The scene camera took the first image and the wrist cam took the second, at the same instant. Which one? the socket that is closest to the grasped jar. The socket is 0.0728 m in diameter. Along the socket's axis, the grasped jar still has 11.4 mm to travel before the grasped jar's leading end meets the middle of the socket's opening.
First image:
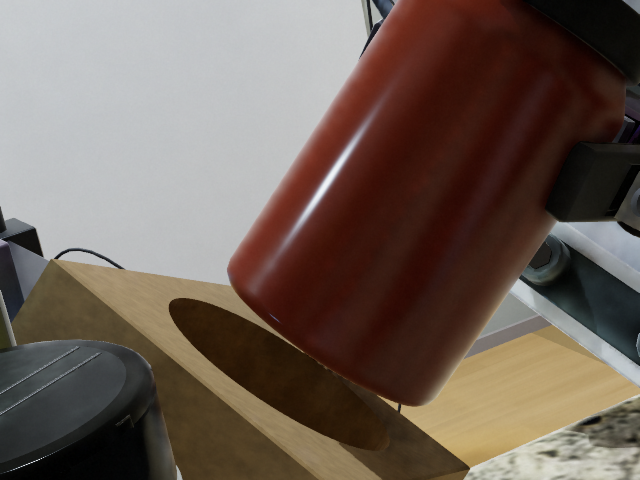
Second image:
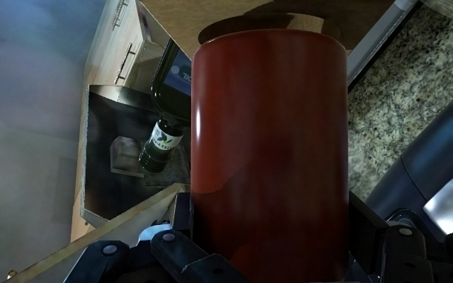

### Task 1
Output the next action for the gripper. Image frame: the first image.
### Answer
Shift the grasped jar 5.7 mm left and 15.4 mm towards the camera. Then slide it straight in.
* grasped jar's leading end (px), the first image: (324, 339)
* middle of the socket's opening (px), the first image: (280, 371)
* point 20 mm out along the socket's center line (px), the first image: (318, 312)
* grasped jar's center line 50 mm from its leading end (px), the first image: (420, 196)
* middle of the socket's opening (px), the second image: (267, 40)
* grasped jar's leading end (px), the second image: (267, 53)
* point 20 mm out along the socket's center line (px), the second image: (267, 78)
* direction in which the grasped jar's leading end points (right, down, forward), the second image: [0.00, -1.00, 0.03]
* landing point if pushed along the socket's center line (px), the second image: (267, 29)
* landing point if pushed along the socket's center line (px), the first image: (303, 371)
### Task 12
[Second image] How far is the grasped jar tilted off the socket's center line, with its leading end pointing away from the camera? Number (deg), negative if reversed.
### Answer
+1
